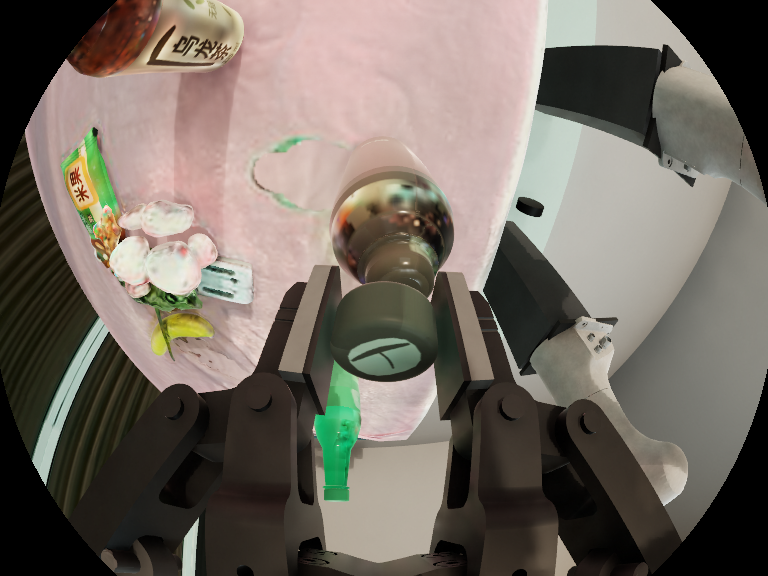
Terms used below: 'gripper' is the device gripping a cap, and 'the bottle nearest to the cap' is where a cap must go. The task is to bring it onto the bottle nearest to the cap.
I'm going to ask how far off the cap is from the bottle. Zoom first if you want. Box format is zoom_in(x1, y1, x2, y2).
zoom_in(290, 220, 470, 400)
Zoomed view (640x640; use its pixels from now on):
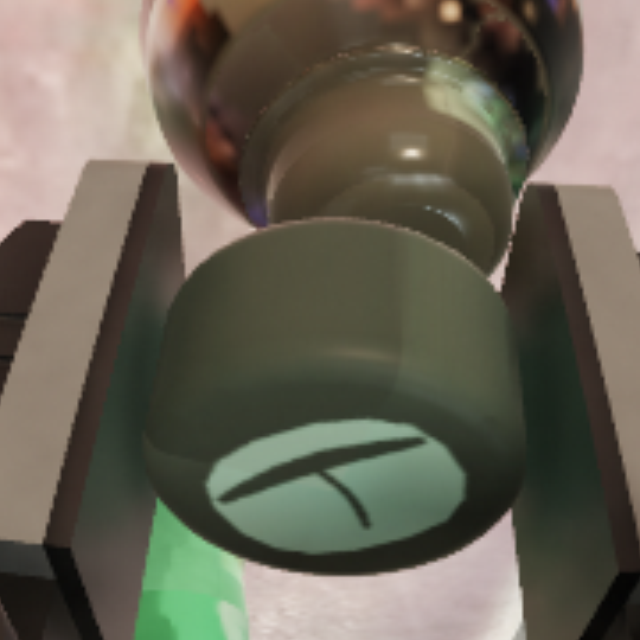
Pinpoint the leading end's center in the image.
x=341, y=341
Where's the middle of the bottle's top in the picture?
x=399, y=259
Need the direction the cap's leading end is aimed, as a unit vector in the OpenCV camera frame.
[0.02, -0.66, 0.75]
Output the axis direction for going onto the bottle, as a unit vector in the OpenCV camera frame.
[-0.07, -0.65, 0.76]
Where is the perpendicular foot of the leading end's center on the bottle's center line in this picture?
x=420, y=380
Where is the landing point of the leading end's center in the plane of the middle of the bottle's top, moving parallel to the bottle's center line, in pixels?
x=329, y=220
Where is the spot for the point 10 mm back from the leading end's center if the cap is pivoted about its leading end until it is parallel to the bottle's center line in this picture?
x=351, y=434
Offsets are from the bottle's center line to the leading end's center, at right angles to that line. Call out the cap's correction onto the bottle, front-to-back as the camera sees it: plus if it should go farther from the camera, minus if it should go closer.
+6.4 mm
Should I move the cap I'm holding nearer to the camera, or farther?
I should move it farther.
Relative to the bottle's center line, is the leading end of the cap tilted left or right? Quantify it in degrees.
5 degrees right
